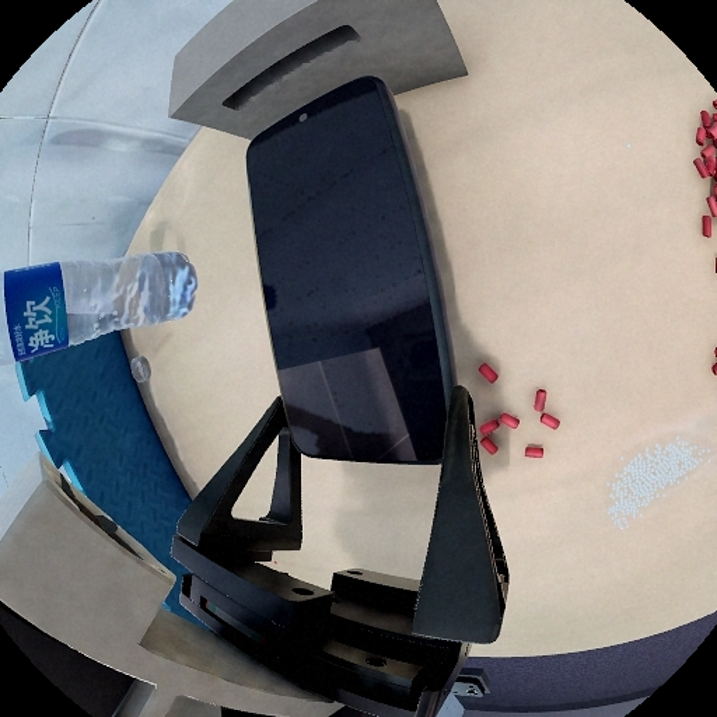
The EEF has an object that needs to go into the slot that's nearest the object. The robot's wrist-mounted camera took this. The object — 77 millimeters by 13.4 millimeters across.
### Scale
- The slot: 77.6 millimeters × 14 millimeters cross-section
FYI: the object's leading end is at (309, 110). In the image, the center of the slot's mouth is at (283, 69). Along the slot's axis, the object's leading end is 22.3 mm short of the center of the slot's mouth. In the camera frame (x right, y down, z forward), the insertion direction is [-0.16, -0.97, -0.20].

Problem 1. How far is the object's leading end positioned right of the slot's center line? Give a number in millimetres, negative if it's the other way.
9.5
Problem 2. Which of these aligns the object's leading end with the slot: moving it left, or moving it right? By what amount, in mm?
Left, 9.5 mm
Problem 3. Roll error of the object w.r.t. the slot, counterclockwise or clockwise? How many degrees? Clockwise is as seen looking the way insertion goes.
Clockwise, 2°
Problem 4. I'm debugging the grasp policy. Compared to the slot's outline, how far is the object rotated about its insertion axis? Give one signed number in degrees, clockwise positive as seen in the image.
2°
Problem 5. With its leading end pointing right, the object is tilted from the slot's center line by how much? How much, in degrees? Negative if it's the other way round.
-1
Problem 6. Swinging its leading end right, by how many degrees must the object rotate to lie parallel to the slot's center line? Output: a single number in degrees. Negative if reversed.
1
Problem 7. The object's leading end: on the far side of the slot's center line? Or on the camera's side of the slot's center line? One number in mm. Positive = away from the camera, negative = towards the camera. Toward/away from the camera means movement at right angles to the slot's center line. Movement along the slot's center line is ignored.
9.5
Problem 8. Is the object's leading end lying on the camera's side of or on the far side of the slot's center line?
Far side
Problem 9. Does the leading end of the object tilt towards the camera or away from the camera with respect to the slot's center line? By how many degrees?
Away, 5°
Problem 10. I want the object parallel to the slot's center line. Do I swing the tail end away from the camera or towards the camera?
Away
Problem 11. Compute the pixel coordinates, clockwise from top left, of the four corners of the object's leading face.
(249, 138), (367, 71), (380, 86), (266, 145)
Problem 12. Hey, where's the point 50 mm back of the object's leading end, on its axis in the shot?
(325, 197)
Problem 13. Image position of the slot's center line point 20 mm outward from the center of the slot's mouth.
(287, 98)
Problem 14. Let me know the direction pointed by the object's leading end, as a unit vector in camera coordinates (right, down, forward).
[-0.18, -0.98, -0.10]
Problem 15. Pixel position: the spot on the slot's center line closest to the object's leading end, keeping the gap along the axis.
(287, 102)
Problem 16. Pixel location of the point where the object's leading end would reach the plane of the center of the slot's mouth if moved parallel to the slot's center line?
(305, 78)
